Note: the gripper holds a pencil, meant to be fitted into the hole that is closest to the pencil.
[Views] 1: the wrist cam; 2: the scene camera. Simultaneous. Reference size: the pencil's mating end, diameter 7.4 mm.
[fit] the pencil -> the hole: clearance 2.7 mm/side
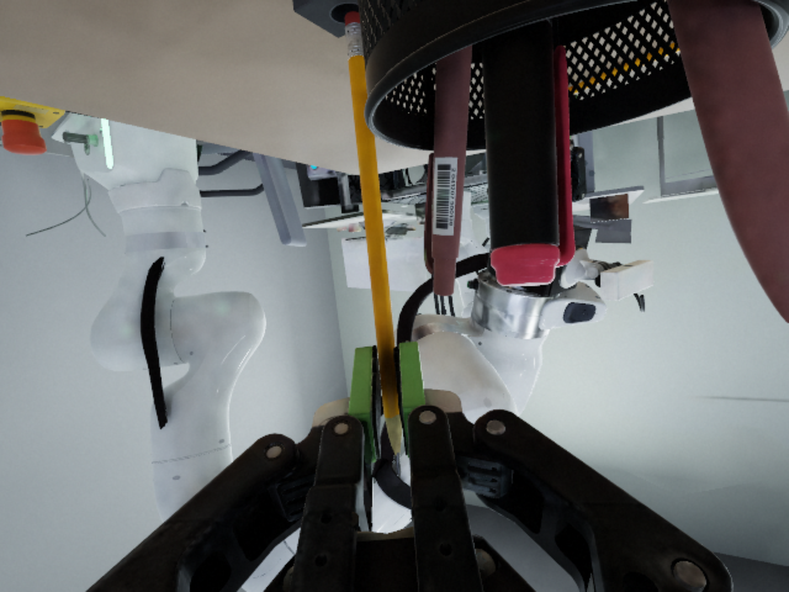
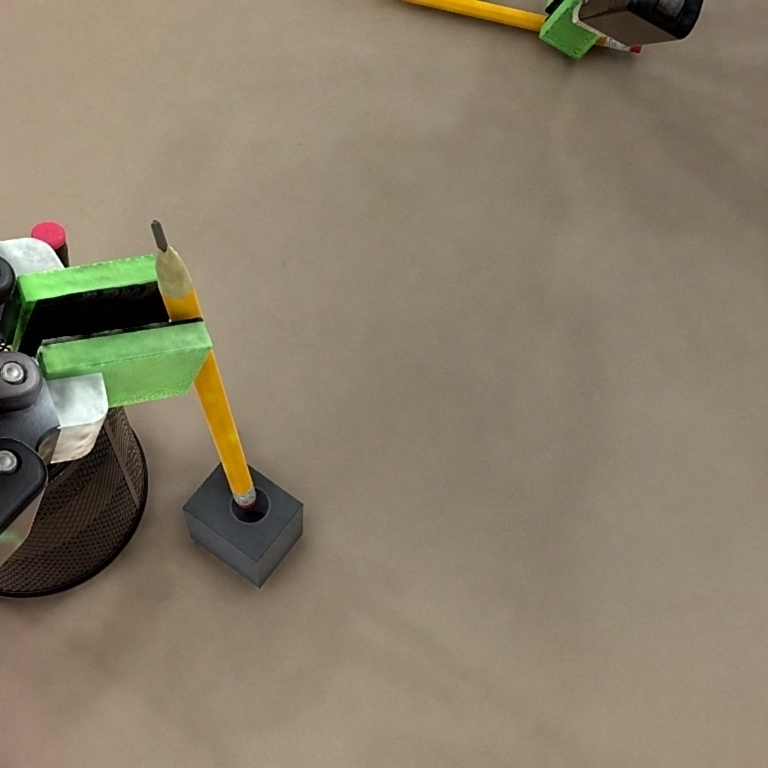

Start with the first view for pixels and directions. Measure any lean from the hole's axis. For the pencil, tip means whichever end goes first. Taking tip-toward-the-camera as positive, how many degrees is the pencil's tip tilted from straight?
-3.6 degrees
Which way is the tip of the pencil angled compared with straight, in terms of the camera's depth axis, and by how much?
Away from the camera, 3.6°
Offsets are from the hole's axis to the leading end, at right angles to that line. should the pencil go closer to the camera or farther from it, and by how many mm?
farther from the camera, 1 mm
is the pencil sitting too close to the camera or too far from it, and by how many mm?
too close to the camera, 1 mm
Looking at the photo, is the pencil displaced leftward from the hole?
No
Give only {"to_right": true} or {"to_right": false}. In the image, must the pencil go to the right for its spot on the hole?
{"to_right": false}
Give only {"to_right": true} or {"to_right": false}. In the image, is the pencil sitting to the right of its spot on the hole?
{"to_right": true}
